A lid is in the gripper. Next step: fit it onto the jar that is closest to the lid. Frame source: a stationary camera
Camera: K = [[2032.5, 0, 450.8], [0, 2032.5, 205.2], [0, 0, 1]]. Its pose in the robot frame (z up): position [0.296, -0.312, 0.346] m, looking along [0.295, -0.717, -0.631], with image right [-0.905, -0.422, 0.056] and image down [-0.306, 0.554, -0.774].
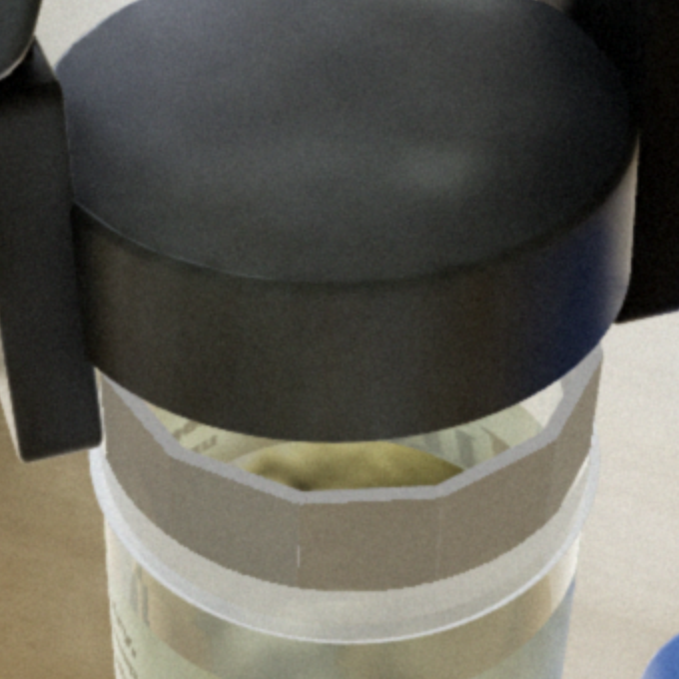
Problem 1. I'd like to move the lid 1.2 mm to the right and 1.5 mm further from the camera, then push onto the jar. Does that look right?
Not yet. That move goes the wrong way. Tilt the lid's top 2 degrees to the right and 4 degrees nearer to the camera, pivoting on its lower end. Move the lid 1.2 mm to the right and 1.5 mm nearer to the camera. Then push it straight on.
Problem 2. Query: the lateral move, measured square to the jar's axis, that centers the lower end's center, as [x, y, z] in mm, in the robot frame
[-1.7, 0.8, 0.0]
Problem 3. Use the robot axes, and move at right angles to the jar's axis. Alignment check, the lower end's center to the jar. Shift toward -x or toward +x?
-x
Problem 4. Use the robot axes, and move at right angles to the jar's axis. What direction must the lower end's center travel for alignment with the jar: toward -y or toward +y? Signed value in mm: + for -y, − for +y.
-0.8
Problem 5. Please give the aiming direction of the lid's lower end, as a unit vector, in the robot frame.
[-0.06, 0.04, -1.00]
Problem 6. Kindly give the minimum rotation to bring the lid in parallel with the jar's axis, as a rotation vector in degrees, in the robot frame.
[-3, -4, 0]
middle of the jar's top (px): [350, 318]
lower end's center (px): [339, 247]
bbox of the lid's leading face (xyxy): [46, 91, 629, 444]
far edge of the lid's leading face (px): [345, 91]
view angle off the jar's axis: 48 degrees
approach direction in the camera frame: [-0.06, 0.77, 0.63]
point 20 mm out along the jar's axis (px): [356, 140]
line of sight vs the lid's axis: 53 degrees
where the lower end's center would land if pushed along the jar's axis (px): [338, 306]
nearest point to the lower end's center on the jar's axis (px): [352, 259]
